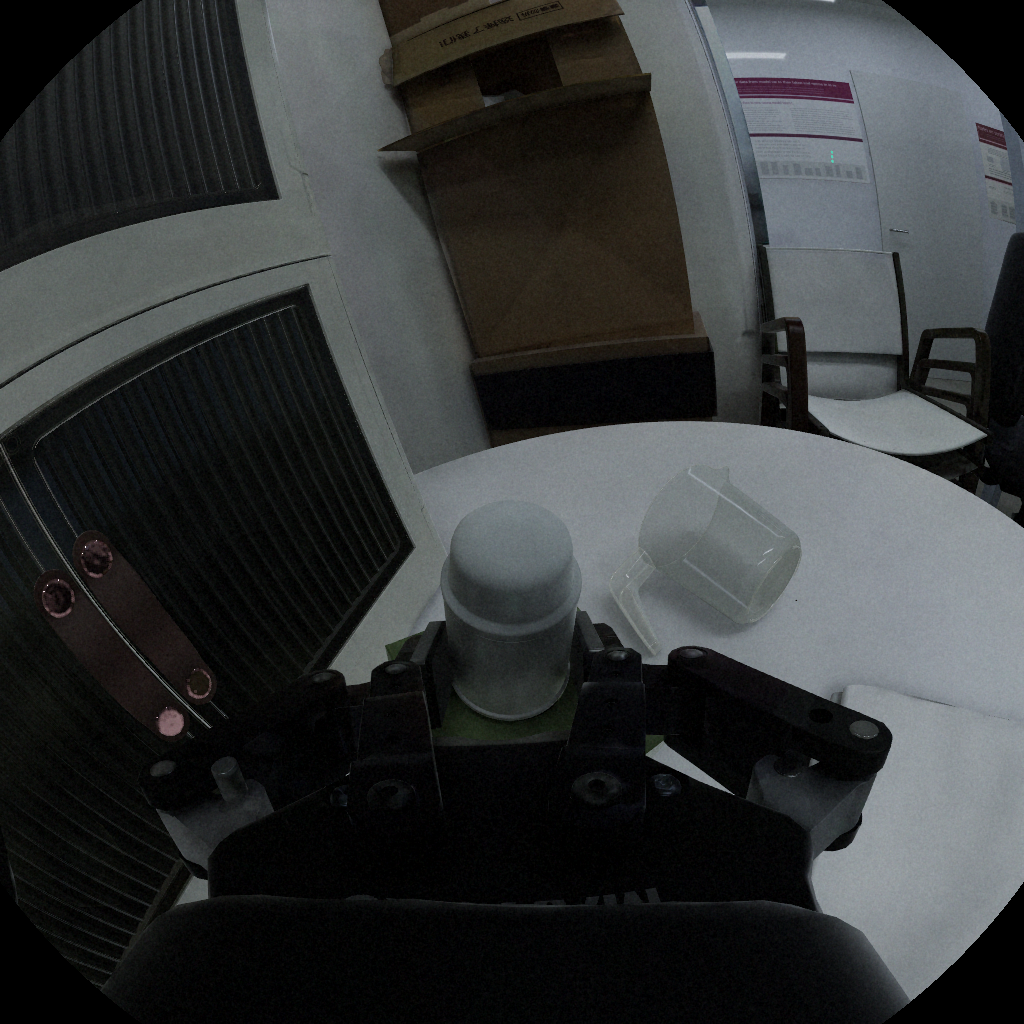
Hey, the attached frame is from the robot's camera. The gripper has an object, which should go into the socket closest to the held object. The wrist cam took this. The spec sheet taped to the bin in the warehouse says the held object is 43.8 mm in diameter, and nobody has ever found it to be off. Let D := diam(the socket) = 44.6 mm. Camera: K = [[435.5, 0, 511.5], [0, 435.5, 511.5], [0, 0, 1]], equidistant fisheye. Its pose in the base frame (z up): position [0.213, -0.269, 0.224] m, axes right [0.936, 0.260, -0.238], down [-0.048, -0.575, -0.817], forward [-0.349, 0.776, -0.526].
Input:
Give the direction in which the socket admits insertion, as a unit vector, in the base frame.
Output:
[-0.34, 0.00, -0.94]
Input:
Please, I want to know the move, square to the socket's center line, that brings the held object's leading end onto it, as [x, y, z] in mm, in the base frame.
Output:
[-0.2, 2.2, 0.1]
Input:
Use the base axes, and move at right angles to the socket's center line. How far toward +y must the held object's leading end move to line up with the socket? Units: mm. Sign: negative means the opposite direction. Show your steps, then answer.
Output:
Move to the right ≈ 0.1 mm, along [0.93, 0.13, -0.33]
Move further from the camera ≈ 2.2 mm, along [-0.12, 0.99, 0.04]
y: 0.1 × 0.13 + 2.2 × 0.99 = 2.2 mm
So: +2.2
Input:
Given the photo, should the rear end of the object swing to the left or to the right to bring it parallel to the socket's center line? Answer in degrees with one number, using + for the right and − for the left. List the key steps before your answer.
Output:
Leading end at (509, 666)
50 mm back along its center line: (513, 584)
If it were straight, that would be at (524, 572)
The difference has a component of 9.1 px to the left
At about 3.63 px/mm, that's 9.1 / 3.63 = 2.5 mm
Its rear end leans asin(2.5 / 50) = 3° that way, so its leading end points to the right
So: +3
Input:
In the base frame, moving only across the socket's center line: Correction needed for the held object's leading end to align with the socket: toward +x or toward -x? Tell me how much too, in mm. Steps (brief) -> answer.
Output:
Move to the right ≈ 0.1 mm, along [0.93, 0.13, -0.33]
Move further from the camera ≈ 2.2 mm, along [-0.12, 0.99, 0.04]
x: 0.1 × 0.93 + 2.2 × -0.12 = -0.2 mm
So: 0.2 mm -x
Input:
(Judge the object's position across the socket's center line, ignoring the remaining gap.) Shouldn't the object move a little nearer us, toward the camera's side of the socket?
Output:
No
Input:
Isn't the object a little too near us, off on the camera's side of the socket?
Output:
Yes
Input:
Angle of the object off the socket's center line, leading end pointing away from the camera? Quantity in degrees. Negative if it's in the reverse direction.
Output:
+6
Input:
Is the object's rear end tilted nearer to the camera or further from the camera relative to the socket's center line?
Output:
nearer
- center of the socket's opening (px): (509, 668)
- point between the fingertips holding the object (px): (509, 644)
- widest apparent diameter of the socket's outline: 118 px
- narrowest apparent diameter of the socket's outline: 98 px
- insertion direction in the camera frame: [-0.09, 0.79, 0.61]
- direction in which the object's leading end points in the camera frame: [-0.03, 0.73, 0.69]
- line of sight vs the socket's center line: 32°
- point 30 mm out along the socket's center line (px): (517, 620)
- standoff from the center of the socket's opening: 5.0 mm
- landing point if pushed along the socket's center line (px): (508, 673)
